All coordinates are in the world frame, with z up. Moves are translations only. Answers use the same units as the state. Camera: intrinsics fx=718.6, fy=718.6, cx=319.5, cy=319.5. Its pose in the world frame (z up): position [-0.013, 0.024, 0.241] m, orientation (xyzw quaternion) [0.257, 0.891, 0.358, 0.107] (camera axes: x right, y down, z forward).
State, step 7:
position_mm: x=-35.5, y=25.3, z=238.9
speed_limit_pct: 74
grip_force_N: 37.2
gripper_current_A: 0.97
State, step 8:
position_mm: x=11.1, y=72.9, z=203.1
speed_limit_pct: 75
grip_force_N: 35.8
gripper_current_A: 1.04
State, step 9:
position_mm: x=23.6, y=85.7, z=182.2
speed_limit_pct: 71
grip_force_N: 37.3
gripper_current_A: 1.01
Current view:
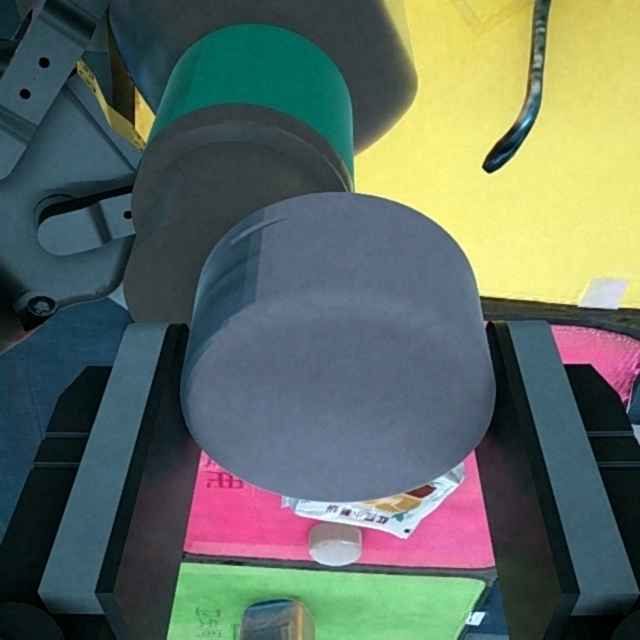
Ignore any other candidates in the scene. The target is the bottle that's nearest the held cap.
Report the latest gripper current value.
1.01 A

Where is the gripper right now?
x=23.6, y=85.7, z=182.2

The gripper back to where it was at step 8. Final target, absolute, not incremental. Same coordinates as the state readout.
x=11.1, y=72.9, z=203.1

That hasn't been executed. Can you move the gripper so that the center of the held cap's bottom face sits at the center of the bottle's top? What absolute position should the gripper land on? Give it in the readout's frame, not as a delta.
x=38.4, y=79.5, z=178.1
